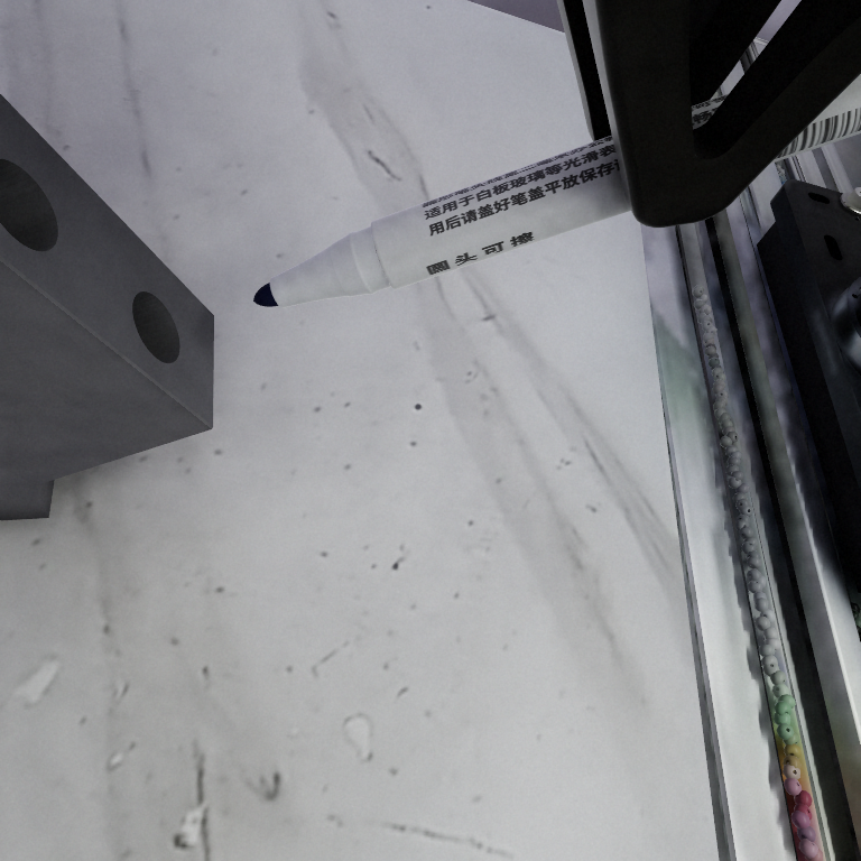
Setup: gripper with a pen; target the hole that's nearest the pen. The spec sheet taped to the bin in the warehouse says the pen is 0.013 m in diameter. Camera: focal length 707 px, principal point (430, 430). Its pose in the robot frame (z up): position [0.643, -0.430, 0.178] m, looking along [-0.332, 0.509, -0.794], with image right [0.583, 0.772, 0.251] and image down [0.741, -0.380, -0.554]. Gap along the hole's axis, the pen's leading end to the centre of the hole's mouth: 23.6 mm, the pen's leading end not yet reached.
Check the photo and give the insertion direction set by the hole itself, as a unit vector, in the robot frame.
[-0.40, -0.73, -0.55]
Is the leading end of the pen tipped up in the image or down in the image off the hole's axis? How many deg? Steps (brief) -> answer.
Leading end at (253, 301)
50 mm back along its center line: (503, 214)
If it were straight, that would be at (502, 212)
The difference has a component of 1.7 px down in the image
At about 5.78 px/mm, that's 1.7 / 5.78 = 0.3 mm
Its tail end leans asin(0.3 / 50) = 0° that way
Final answer: 0 degrees
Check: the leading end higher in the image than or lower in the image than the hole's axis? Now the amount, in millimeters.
lower, 1.4 mm
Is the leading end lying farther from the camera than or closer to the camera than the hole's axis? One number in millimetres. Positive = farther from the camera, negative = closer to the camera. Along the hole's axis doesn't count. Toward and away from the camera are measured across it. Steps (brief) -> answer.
Leading end at (253, 301), hole at (157, 327)
Gap along the axis ≈ 23.6 mm
Pushed straight in, it lands at (147, 338)
Its miss has a component of 13.3 px closer to the camera
Scale that way ≈ 2.51 px/mm
Offset = 13.3 / 2.51 = 5.3 mm
Final answer: -5.3
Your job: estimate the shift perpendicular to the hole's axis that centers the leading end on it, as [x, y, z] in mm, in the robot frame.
[-3.6, 3.6, -2.1]
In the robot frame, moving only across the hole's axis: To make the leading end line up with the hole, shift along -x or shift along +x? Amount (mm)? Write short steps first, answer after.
Move down in the image ≈ -1.4 mm, along [0.78, 0.03, -0.62]
Move farther from the camera ≈ 5.3 mm, along [-0.48, 0.68, -0.56]
x: -1.4 × 0.78 + 5.3 × -0.48 = -3.6 mm
Final answer: -x, 3.6 mm
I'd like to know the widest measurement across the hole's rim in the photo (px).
78 px
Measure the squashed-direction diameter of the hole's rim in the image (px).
37 px
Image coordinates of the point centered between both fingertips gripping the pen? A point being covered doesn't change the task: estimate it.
(656, 171)
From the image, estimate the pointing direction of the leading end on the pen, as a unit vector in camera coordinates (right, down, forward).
[-0.94, 0.28, 0.19]
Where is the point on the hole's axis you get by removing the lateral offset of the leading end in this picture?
(259, 291)
